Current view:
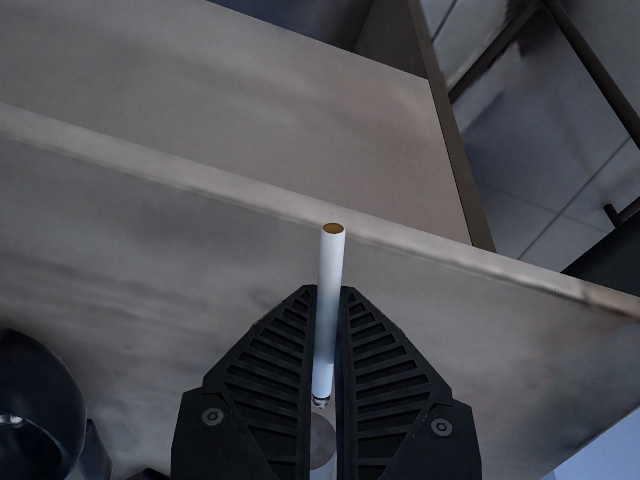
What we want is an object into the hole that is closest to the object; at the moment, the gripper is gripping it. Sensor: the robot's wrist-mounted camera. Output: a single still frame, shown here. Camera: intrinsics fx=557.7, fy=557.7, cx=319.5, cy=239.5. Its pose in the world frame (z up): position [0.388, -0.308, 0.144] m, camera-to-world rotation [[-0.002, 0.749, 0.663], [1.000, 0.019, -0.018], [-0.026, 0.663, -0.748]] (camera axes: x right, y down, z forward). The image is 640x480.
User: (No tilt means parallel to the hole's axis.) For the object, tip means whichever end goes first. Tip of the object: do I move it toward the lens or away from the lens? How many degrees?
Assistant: Away from the lens, 8°

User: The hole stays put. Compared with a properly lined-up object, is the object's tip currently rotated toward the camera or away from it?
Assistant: The tip is rotated 8° toward the camera.

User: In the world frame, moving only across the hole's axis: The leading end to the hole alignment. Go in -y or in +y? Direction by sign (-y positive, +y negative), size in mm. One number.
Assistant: +4.0

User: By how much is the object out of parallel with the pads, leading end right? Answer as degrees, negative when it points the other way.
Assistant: 0

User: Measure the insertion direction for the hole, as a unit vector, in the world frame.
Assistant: [1.00, -0.06, 0.00]

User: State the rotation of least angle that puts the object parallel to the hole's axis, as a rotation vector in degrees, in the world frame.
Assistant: [0, 8, -1]

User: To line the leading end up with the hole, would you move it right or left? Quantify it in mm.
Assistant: Left, 4.0 mm

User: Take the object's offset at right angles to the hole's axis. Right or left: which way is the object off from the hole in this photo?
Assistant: It's off to the right.

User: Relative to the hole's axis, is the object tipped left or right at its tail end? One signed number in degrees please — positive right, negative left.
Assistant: -1

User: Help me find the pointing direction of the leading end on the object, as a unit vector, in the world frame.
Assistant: [0.99, -0.04, 0.14]

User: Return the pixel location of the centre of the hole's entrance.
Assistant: (305, 439)

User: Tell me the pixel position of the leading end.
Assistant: (320, 405)

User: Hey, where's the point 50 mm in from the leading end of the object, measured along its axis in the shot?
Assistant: (328, 287)

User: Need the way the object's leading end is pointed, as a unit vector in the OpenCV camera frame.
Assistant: [-0.05, 0.83, 0.55]

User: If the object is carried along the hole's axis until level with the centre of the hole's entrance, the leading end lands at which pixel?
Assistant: (316, 440)

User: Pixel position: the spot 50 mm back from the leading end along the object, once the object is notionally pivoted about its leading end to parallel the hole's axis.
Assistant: (331, 304)
